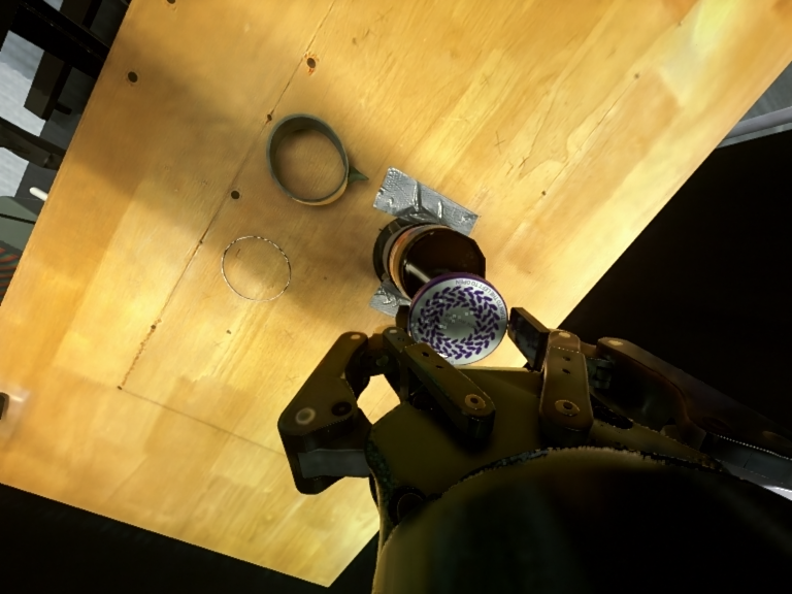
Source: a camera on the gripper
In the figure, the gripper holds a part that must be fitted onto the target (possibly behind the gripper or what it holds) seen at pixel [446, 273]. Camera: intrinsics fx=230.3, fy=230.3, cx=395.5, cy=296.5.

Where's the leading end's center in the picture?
(455, 318)

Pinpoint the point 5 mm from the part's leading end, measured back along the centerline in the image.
(456, 321)

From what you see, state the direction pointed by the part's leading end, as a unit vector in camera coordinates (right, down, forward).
[0.07, -0.31, 0.95]

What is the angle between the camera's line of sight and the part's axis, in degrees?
25.7

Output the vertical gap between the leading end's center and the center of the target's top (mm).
13.9

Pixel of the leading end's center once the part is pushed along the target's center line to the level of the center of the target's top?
(449, 312)

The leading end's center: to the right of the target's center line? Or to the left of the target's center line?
Right

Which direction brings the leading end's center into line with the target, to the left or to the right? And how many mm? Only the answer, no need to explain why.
3.7 mm left

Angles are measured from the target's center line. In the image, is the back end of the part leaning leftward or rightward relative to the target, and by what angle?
Leftward, 9.3°

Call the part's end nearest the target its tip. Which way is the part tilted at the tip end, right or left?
Right

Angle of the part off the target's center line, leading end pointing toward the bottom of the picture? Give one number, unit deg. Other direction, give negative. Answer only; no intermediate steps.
-4.2

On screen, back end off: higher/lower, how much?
Lower, 4.2°

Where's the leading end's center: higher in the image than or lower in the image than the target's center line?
Lower

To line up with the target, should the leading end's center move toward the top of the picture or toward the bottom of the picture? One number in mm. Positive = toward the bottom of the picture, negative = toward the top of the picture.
-29.8

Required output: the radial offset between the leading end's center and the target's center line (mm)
30.1
